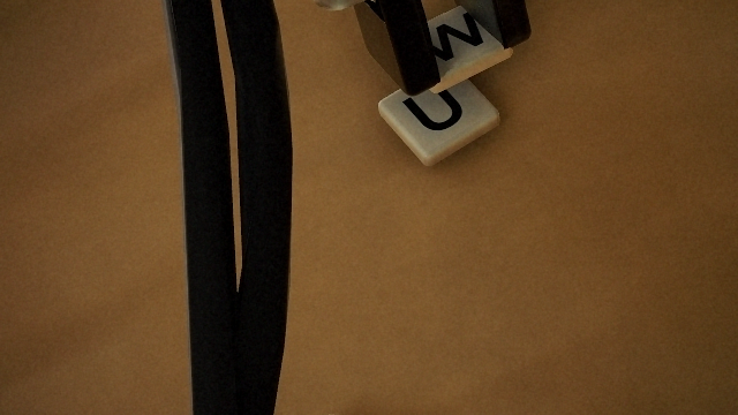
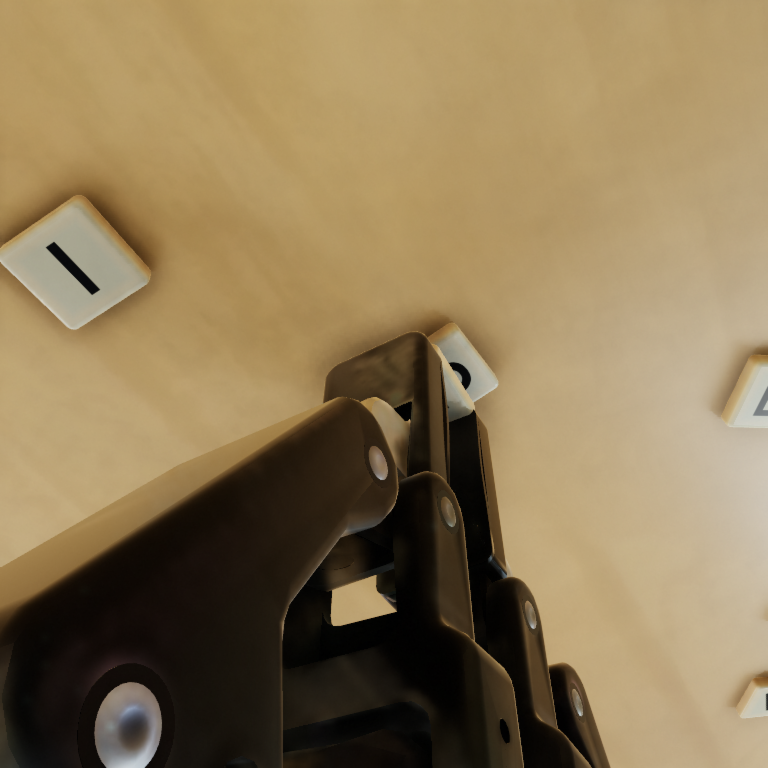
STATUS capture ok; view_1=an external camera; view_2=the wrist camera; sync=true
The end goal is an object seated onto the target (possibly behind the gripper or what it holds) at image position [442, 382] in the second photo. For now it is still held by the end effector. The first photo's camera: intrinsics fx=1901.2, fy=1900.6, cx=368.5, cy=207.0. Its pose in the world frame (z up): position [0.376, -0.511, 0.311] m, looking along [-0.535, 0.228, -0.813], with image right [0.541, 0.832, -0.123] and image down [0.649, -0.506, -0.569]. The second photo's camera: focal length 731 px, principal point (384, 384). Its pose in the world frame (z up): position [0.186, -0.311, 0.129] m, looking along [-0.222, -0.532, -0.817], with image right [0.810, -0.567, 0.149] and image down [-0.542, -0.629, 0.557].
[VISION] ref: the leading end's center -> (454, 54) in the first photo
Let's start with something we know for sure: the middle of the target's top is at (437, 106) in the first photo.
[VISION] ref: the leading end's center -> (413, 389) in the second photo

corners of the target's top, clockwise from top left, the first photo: (374, 101), (449, 56), (502, 112), (425, 159)
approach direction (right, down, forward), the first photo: [0.12, 0.57, 0.81]
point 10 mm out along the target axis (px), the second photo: (453, 410)
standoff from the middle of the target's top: 7 mm
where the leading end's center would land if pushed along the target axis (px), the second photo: (407, 369)
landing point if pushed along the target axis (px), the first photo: (457, 76)
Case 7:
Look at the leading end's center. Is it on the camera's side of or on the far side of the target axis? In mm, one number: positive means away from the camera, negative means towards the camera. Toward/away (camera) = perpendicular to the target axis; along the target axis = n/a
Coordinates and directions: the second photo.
-6
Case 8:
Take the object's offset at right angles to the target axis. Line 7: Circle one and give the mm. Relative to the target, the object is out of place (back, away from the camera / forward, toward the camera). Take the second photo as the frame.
Forward, toward the camera, 6 mm
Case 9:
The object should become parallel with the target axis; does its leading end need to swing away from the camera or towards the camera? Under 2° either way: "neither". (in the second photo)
away
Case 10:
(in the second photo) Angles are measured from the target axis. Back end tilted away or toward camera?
away
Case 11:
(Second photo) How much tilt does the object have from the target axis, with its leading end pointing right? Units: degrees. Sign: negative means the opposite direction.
13.9
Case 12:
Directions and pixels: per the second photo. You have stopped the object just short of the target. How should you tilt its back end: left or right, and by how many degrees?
Right, 13.9°
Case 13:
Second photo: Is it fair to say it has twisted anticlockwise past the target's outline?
No
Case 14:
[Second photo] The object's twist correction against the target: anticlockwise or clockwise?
The twist correction is anticlockwise.
